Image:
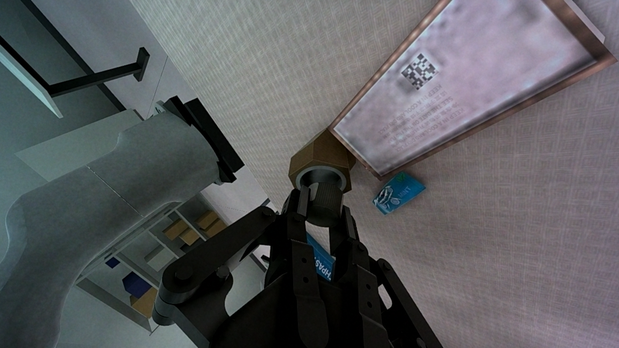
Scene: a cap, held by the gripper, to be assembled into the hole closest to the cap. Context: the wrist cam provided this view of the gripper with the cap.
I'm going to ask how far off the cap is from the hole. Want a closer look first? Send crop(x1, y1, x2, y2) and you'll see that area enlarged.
crop(250, 130, 360, 240)
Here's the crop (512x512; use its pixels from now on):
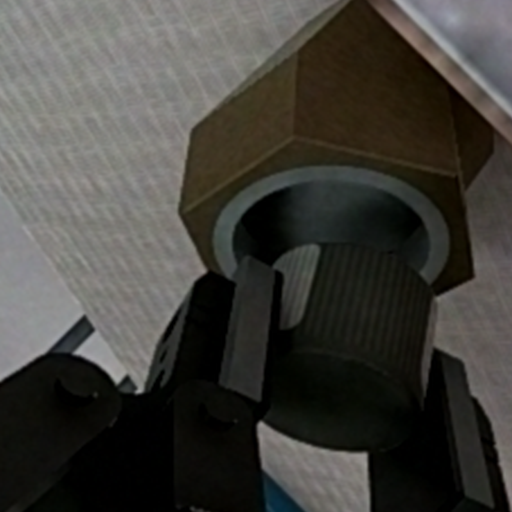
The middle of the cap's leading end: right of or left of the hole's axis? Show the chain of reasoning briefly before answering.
Leading end at [351, 296], hole at [330, 248]
Gap along the axis ≈ 7.3 mm
Pushed straight in, it lands at [351, 264]
Its miss has a component of 21.2 px right
Scale that way ≈ 5.53 px/mm
Offset = 21.2 / 5.53 = 3.8 mm
So: right
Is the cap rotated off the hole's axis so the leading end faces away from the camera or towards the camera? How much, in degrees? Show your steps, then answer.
Leading end at [351, 296]
20 mm back along its center line: [329, 392]
If it were straight, that would be at [352, 393]
The difference has a component of 0.6 px away from the camera
At about 3.25 px/mm, that's 0.6 / 3.25 = 0.2 mm
Its rear end leans asin(0.2 / 20) = 1° that way, so its leading end points towards the camera
So: towards, 1°
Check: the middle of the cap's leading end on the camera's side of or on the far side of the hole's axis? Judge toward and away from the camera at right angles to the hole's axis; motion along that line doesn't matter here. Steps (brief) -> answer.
Leading end at [351, 296], hole at [330, 248]
Gap along the axis ≈ 7.3 mm
Pushed straight in, it lands at [351, 264]
Its miss has a component of 15.6 px away from the camera
Scale that way ≈ 3.52 px/mm
Offset = 15.6 / 3.52 = 4.4 mm
So: far side
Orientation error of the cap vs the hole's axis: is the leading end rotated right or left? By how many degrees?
right, 11°
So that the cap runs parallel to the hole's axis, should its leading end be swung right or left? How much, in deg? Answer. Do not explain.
left, 11°
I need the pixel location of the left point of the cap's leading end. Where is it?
[268, 282]
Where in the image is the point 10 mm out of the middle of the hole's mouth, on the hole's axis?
[329, 292]
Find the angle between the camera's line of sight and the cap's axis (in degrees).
54°
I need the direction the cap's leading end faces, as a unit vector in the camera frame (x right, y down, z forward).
[0.23, -0.73, 0.65]
